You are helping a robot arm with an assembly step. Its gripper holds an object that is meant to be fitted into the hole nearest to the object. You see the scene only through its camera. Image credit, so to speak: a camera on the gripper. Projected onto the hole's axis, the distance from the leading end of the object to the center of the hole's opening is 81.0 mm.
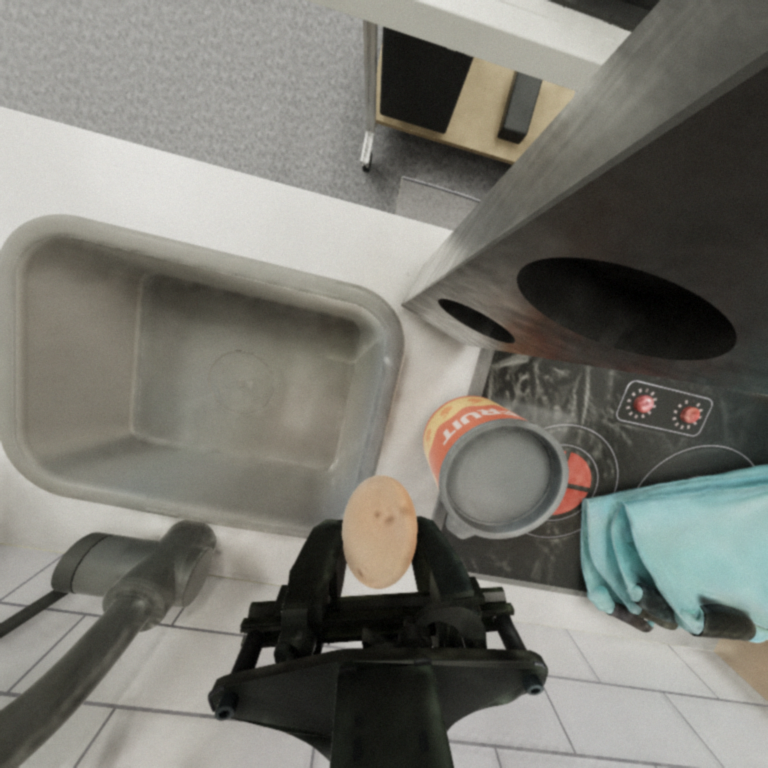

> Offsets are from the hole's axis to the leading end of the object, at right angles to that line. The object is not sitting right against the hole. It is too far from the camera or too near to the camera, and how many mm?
Too far from the camera, by 12 mm.

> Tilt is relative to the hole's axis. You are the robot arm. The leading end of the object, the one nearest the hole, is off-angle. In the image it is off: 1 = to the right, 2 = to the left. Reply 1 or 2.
2

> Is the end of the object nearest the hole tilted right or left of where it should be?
left
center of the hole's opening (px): [475, 321]
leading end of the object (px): [381, 477]
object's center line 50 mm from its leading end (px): [378, 570]
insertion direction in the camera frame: [0.50, -0.85, -0.14]
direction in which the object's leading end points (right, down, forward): [0.04, -0.99, -0.15]
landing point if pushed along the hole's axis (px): [474, 328]
